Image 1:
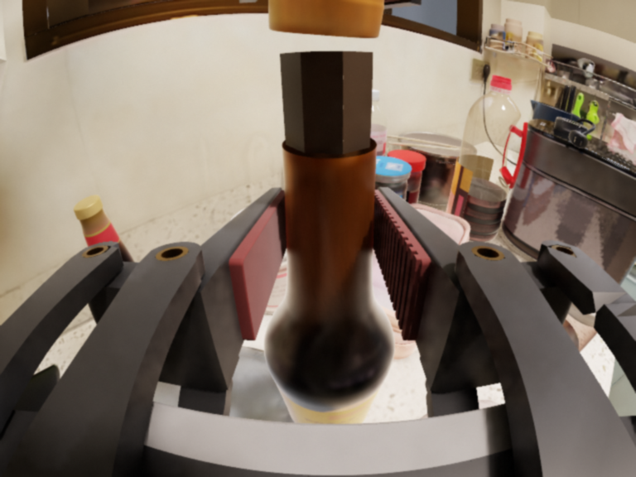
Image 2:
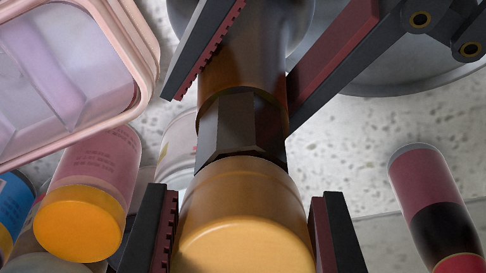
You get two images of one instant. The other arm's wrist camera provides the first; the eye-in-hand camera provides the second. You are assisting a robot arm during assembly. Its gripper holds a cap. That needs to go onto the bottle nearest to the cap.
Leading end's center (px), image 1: [323, 30]
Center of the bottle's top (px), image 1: [327, 51]
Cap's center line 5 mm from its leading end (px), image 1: [325, 15]
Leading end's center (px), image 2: [242, 208]
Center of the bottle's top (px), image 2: [242, 185]
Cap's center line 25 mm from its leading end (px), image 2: [242, 263]
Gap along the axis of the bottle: 7 mm
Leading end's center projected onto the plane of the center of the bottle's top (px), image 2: [242, 191]
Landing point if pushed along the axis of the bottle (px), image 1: [324, 51]

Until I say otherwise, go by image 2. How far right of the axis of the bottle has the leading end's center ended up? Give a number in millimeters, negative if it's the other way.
0

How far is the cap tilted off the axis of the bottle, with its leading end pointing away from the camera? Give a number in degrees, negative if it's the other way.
12

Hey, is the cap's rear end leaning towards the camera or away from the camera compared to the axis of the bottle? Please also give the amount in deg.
Towards, 12 degrees

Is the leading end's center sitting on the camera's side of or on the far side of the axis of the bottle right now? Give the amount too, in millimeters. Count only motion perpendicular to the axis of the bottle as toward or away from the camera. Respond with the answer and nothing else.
Far side, 3 mm
